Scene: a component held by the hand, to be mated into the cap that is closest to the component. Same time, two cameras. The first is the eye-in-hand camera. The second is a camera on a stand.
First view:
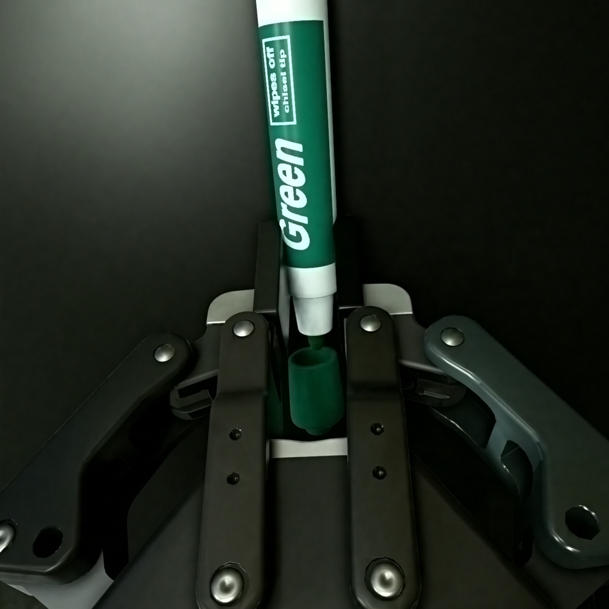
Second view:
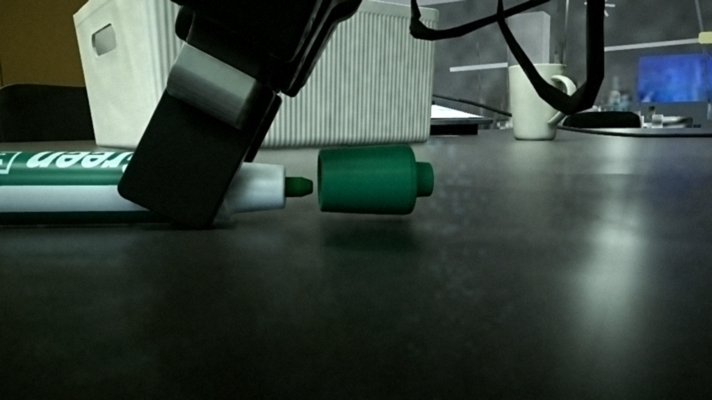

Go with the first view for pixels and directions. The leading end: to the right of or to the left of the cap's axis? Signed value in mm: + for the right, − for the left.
1.8

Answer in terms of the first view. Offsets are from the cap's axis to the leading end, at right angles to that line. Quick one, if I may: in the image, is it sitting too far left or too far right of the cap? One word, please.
right

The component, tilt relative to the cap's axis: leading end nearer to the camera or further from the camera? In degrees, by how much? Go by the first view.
Further, 1°

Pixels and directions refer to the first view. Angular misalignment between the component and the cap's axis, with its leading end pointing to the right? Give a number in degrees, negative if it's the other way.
-4

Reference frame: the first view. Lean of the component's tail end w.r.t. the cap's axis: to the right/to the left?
Right

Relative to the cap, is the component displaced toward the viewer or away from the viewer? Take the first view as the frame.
Away from the viewer

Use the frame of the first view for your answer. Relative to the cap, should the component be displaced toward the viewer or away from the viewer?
Toward the viewer
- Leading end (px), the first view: (316, 348)
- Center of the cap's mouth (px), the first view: (312, 356)
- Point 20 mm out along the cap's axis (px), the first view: (303, 299)
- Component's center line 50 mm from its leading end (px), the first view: (305, 196)
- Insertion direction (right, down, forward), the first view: [0.14, 0.92, 0.35]
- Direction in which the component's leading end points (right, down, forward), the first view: [0.07, 0.93, 0.37]
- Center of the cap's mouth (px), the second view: (319, 180)
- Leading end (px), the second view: (313, 186)
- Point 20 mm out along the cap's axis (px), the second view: (239, 182)
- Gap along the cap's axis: 1.7 mm
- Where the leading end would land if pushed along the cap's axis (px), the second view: (319, 186)
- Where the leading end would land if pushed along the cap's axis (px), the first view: (317, 353)

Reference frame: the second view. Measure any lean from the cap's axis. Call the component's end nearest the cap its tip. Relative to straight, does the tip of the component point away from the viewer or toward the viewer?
toward

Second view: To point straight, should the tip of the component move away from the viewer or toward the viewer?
away
